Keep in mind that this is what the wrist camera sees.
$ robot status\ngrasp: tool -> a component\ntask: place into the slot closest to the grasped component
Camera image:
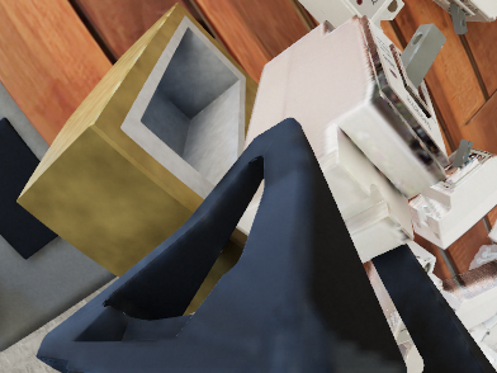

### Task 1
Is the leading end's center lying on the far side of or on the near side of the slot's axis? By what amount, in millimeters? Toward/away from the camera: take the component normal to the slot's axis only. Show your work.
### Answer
Leading end at (285, 158), slot at (206, 97)
Gap along the axis ≈ 11.8 mm
Pushed straight in, it lands at (259, 176)
Its miss has a component of 5.0 px to the near side
Scale that way ≈ 1.17 px/mm
Offset = 5.0 / 1.17 = 4.3 mm
=> Near side, 4.3 mm

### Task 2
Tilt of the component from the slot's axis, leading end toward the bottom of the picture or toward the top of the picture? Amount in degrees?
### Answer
Up, 2°

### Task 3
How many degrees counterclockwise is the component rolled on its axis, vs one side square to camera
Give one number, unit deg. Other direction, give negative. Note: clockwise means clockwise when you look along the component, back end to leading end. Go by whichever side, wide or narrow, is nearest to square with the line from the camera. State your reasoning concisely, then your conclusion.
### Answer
Across its leading end, its midline runs from (248, 125) to (318, 187)
Square to the camera, that would run from (258, 113) to (313, 203)
So it's rolled about 33° counterclockwise
=> 33

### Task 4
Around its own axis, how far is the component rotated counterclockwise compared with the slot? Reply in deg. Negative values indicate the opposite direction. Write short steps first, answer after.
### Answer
Across its leading end, its midline runs from (248, 125) to (318, 187)
Matched to the slot, that would run from (248, 126) to (318, 187)
So it's rolled about 1° clockwise
=> -1

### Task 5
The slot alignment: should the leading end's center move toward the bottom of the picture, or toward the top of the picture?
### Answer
Up

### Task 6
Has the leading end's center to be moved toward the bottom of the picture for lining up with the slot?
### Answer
No

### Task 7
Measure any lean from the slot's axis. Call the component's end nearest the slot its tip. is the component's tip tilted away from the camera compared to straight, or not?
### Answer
yes

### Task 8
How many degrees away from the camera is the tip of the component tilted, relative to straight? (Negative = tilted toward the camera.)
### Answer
9°
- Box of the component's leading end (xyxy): [227, 67, 316, 280]
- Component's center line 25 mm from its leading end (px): (345, 121)
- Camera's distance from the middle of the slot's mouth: 14.4 cm
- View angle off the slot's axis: 66°
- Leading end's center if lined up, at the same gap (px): (229, 78)
